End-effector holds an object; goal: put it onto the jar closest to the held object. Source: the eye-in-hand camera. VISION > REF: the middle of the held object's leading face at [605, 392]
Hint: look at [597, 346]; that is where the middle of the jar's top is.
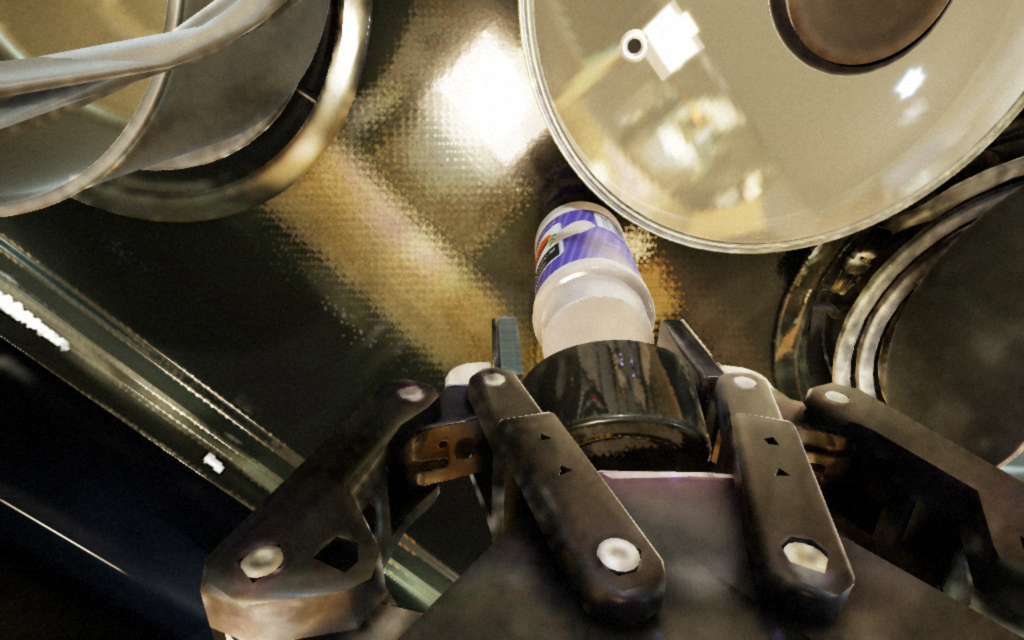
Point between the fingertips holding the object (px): [584, 345]
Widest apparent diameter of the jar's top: 113 px
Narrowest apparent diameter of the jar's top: 96 px
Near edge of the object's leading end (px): [595, 340]
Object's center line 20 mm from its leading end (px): [615, 464]
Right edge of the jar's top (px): [654, 337]
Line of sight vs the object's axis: 58°
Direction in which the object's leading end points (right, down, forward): [-0.01, -0.76, 0.65]
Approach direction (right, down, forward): [0.05, -0.46, 0.88]
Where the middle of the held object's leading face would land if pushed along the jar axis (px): [592, 314]

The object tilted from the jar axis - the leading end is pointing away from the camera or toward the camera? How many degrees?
Toward, 22°

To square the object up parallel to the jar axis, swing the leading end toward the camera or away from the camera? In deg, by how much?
Away, 22°

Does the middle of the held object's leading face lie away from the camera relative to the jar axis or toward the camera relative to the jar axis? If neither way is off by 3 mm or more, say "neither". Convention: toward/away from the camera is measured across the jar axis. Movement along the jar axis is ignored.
Toward

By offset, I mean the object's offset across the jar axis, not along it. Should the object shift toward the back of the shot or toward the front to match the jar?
Toward the back
